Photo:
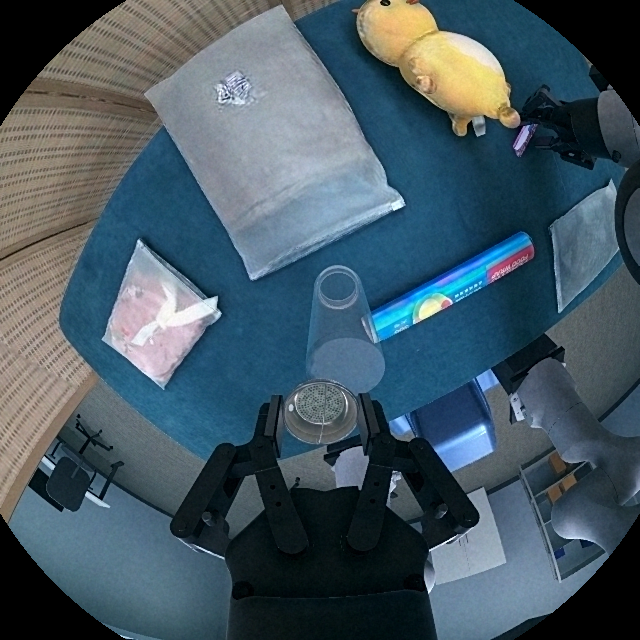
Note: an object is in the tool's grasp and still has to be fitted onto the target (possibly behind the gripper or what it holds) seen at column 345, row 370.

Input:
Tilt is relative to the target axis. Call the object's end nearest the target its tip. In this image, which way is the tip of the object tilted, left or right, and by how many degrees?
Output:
Left, 4.0 degrees
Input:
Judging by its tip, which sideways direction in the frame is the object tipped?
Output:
Left
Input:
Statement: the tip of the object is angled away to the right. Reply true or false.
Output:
false
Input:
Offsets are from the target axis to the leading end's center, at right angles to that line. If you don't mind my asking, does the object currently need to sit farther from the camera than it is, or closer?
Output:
farther
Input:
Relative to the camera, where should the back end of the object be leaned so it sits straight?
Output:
Away from the camera
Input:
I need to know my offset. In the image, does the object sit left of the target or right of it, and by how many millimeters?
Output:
Left of it, 19.8 mm
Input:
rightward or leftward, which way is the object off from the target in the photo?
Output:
leftward
